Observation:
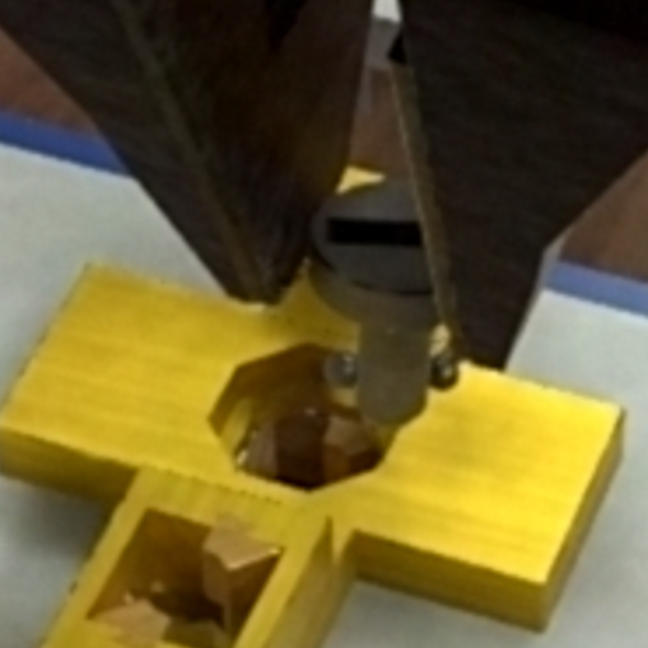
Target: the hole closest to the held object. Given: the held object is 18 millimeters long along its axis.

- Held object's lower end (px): (389, 413)
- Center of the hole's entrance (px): (307, 416)
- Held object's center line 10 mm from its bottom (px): (397, 317)
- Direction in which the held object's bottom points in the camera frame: [-0.06, 0.76, 0.65]
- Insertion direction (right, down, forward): [0.00, 0.67, 0.74]
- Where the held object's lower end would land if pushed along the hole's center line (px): (390, 441)
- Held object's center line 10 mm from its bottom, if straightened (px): (388, 328)
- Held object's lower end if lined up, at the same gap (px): (306, 388)
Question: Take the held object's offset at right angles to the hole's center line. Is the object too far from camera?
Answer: No
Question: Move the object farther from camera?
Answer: Yes
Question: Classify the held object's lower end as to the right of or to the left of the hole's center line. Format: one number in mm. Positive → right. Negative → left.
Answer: 6.7
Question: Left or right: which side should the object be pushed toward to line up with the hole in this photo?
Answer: left
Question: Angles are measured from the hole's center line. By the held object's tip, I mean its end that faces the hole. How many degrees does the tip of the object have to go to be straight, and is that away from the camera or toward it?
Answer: 8°, away from the camera
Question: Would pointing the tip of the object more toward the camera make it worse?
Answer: Yes
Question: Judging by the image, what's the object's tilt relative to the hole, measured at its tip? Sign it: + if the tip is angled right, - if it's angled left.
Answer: -4°
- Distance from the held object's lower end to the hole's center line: 7.3 mm
